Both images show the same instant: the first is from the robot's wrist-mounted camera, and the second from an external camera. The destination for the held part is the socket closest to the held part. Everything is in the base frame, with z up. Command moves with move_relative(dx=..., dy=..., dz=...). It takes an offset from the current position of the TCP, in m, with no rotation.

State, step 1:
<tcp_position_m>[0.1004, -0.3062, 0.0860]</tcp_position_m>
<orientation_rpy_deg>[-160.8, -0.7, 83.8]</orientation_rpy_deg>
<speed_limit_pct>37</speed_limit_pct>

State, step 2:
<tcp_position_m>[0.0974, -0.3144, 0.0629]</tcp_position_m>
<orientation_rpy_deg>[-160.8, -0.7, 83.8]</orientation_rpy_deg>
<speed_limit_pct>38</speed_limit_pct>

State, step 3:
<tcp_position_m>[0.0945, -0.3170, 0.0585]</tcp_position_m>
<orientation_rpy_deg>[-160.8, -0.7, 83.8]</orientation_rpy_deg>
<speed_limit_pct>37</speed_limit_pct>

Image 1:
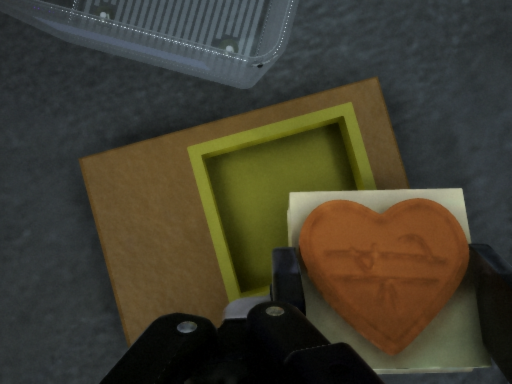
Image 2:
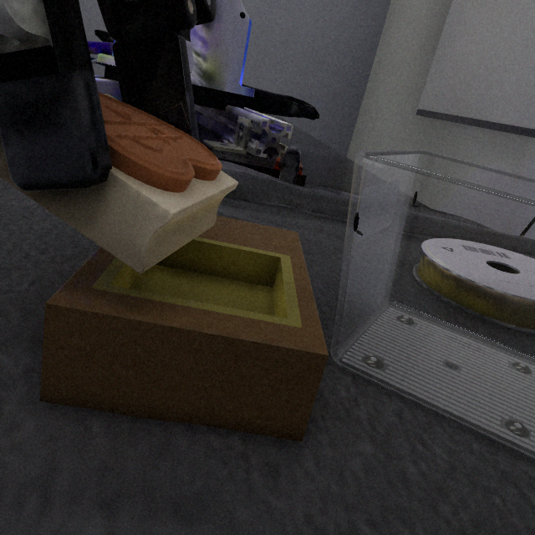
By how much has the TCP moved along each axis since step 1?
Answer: [-0.0059, -0.0108, -0.0275]
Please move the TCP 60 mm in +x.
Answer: move_relative(dx=0.0600, dy=0.0000, dz=0.0000)
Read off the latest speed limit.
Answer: 37%
